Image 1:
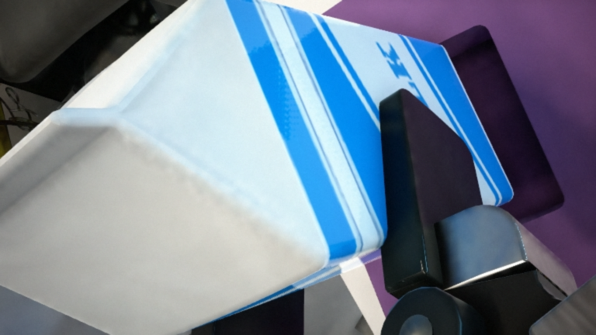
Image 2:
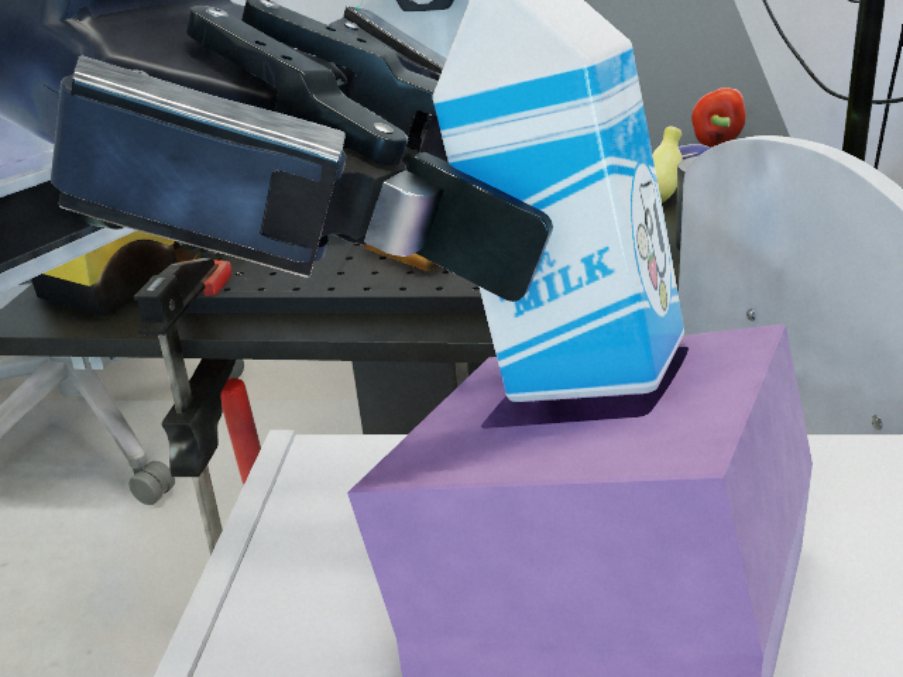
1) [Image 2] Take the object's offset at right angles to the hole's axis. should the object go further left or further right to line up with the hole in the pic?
further left
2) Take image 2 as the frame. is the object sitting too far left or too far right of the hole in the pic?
too far right
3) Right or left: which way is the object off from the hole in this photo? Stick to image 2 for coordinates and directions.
It's off to the right.
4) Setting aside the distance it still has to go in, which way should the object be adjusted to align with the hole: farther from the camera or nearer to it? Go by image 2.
Nearer
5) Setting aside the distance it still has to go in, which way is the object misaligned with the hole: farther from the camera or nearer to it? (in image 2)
Farther
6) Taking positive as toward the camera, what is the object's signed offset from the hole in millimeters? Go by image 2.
-4.6 mm
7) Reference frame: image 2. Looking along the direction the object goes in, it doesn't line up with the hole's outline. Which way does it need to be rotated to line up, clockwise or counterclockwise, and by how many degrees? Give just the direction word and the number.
clockwise 2
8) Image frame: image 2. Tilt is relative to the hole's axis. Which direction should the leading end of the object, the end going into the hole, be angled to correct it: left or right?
right
